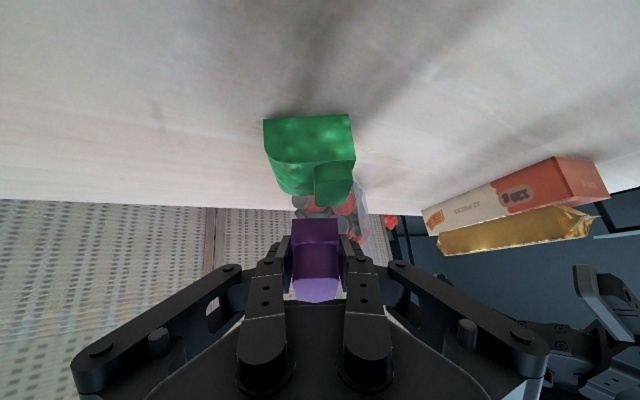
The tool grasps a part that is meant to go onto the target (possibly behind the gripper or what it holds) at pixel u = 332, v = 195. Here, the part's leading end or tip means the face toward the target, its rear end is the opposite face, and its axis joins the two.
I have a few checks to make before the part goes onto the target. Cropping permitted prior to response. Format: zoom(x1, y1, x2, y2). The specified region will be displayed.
zoom(240, 160, 410, 330)
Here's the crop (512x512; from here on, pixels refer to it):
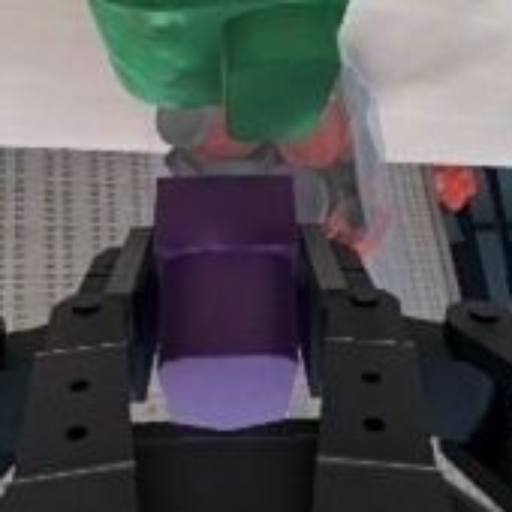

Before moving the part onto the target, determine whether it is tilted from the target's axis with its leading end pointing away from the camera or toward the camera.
away

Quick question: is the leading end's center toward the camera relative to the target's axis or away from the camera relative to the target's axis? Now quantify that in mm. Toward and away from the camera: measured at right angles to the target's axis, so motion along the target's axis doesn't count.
Hard to tell from this view: probably between 1.0 mm away and 11.0 mm away. I'd look again from closer, or from another side.

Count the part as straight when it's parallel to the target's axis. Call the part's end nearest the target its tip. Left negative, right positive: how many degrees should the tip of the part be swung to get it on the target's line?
-3°

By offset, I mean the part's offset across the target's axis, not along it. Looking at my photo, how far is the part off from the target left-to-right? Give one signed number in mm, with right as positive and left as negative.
-17.2 mm

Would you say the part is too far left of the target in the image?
Yes
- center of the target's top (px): (277, 107)
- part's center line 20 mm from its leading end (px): (227, 316)
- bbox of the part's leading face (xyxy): [155, 173, 293, 292]
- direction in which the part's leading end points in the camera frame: [-0.03, -0.79, 0.61]
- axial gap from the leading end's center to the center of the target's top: 31.9 mm
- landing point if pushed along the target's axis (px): (214, 125)
